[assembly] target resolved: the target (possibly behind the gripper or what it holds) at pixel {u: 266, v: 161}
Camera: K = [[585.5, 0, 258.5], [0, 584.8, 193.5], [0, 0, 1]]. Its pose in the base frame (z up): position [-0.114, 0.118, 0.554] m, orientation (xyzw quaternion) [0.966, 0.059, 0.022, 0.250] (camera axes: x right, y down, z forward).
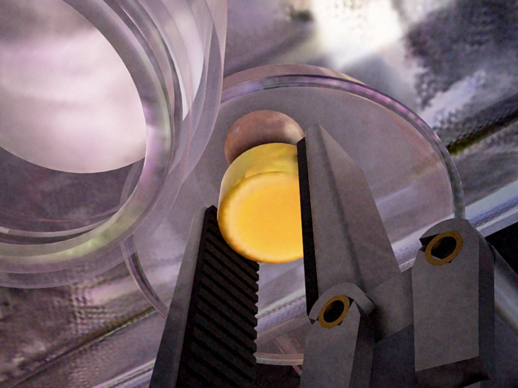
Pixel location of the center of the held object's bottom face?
[275, 190]
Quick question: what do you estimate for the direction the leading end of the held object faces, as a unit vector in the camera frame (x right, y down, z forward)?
[-0.02, -0.58, 0.82]
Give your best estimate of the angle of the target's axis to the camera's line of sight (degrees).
25.9
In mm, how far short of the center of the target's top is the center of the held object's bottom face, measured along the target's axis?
5.6 mm
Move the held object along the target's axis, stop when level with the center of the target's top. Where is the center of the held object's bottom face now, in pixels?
[274, 181]
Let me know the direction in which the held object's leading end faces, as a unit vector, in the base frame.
[-0.02, 0.11, -0.99]
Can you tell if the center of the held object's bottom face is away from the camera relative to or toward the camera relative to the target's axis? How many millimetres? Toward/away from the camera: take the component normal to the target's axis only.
6.7 mm away
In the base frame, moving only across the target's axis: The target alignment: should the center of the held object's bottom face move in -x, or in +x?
-x
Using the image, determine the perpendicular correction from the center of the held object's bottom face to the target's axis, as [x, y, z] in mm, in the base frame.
[-3.3, 6.2, 0.0]
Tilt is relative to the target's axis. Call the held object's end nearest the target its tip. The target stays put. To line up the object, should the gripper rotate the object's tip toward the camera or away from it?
Rotate the tip 6.3° away from the camera.
